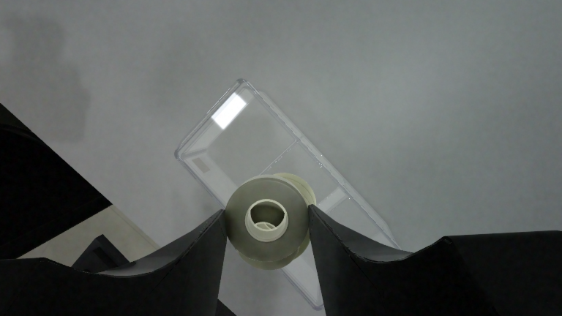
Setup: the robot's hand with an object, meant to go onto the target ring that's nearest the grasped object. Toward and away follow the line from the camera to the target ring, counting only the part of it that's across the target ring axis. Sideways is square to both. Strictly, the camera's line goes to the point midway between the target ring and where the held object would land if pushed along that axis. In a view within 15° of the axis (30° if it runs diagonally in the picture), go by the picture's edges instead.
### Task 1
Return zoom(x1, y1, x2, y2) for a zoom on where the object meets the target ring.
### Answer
zoom(170, 76, 410, 316)
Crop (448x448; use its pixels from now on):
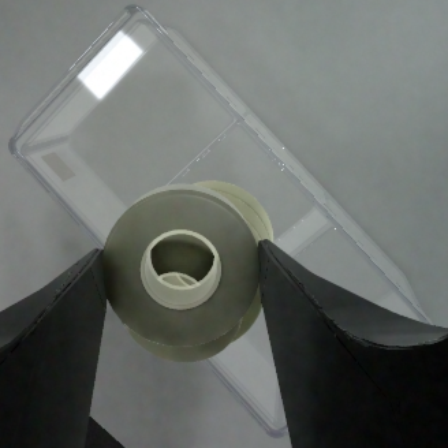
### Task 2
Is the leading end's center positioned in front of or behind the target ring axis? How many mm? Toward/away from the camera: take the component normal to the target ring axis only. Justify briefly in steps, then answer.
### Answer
Leading end at [182, 254], target ring at [176, 304]
Gap along the axis ≈ 7.6 mm
Pushed straight on, it lands at [187, 246]
Its miss has a component of 55.4 px toward the viewer
Scale that way ≈ 2.58 px/mm
Offset = 55.4 / 2.58 = 21.5 mm
=> 21.5 mm in front
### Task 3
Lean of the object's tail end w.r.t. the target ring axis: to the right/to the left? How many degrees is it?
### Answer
7 deg right
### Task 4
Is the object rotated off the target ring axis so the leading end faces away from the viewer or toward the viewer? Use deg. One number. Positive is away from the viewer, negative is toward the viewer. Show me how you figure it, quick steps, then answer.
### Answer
Leading end at [182, 254]
10 mm back along its center line: [181, 262]
If it were straight, that would be at [174, 266]
The difference has a component of 6.3 px toward the viewer
At about 2.93 px/mm, that's 6.3 / 2.93 = 2.2 mm
Its tail end leans asin(2.2 / 10) = 13° that way, so its leading end points away from the viewer
=> 13
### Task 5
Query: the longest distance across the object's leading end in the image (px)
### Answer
143
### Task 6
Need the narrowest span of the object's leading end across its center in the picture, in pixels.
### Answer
140
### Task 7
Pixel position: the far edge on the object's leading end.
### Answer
[149, 316]
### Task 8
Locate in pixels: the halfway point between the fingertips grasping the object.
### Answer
[179, 239]
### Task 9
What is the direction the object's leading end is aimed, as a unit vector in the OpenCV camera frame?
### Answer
[-0.02, -0.04, 1.00]
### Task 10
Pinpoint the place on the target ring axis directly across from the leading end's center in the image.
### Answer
[171, 314]
